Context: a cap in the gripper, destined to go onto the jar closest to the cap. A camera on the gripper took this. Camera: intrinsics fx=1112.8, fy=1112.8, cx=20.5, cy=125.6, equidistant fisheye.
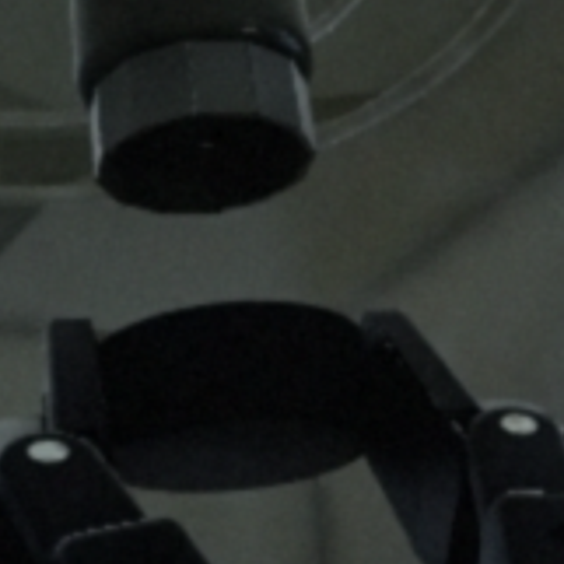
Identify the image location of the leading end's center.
(226, 352)
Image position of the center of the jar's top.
(206, 168)
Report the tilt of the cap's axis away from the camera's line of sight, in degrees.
70°
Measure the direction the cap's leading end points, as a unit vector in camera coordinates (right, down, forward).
[0.00, -0.84, 0.54]
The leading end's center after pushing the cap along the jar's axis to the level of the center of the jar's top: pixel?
(207, 160)
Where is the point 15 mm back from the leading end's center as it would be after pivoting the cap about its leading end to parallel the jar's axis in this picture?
(235, 448)
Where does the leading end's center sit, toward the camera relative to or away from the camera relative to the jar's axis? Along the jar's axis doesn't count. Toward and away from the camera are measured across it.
Toward
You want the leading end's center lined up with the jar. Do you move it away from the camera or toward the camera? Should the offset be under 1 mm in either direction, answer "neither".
Away
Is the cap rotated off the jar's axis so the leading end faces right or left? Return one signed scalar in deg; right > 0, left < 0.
0
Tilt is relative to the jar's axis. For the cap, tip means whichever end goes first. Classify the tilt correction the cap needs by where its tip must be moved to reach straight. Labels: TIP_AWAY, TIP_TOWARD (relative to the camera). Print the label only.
TIP_TOWARD
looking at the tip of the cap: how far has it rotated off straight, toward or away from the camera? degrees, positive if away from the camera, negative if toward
+3°
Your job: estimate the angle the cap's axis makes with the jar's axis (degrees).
3°
